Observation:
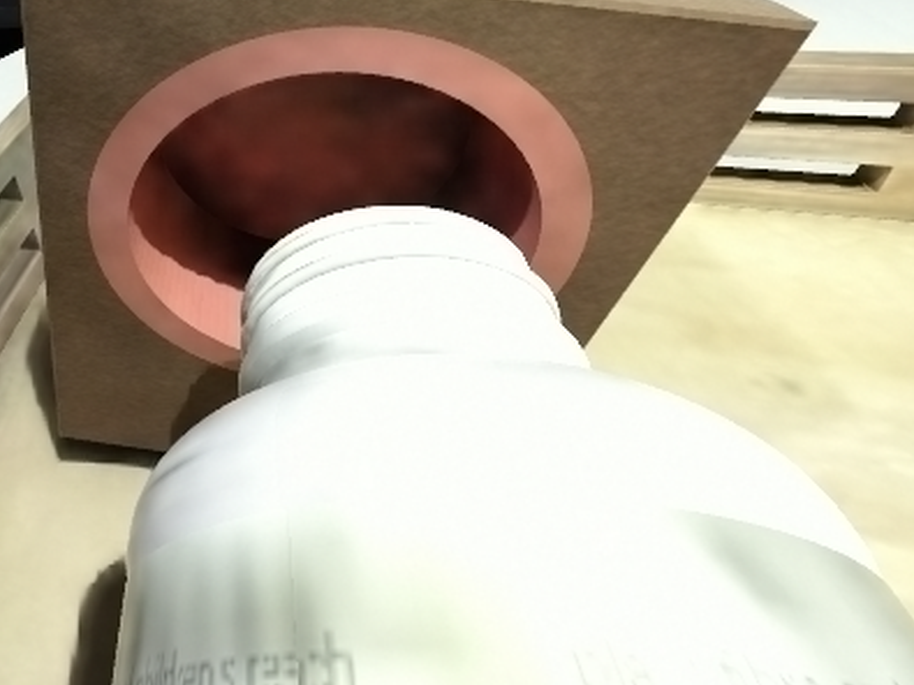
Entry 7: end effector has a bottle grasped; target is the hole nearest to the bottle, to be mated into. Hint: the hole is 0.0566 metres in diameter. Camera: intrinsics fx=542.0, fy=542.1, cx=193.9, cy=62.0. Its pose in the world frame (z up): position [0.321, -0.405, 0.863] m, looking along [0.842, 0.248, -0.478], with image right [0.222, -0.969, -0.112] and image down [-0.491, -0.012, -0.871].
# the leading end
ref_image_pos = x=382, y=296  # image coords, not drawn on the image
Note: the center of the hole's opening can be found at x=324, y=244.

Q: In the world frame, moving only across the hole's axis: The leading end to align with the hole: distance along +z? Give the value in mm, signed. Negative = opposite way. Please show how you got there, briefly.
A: Move right ≈ -6.3 mm, along [0.13, -0.98, 0.15]
Move to the far side ≈ -1.7 mm, along [0.02, -0.15, -0.99]
z: -6.3 × 0.15 + -1.7 × -0.99 = 0.7 mm
Final answer: 0.7
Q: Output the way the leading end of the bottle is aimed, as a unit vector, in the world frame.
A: [0.99, 0.14, 0.06]
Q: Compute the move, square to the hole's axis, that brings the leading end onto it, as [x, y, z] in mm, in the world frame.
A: [-0.8, 6.4, 0.7]
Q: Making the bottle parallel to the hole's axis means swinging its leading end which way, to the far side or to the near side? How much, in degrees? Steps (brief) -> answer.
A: If it were straight, the bottle would be seen about 53° from end-on
It's seen about 57° from end-on
Its rear end leans 57 - 53 = 4° to the far side, so its leading end points to the near side
Final answer: 4 degrees to the far side
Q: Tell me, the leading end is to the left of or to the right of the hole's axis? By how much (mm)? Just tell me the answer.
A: 6.3 mm right
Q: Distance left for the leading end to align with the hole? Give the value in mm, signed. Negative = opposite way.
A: 6.3
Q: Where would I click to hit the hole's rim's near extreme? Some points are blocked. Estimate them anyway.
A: x=287, y=76
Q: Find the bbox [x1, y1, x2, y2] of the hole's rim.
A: [127, 73, 540, 364]
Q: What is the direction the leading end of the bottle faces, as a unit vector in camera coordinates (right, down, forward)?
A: [0.08, -0.54, 0.84]
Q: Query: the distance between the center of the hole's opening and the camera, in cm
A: 8.3 cm
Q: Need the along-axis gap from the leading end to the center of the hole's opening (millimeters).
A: 8.1
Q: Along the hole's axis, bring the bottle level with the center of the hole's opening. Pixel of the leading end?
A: x=371, y=247
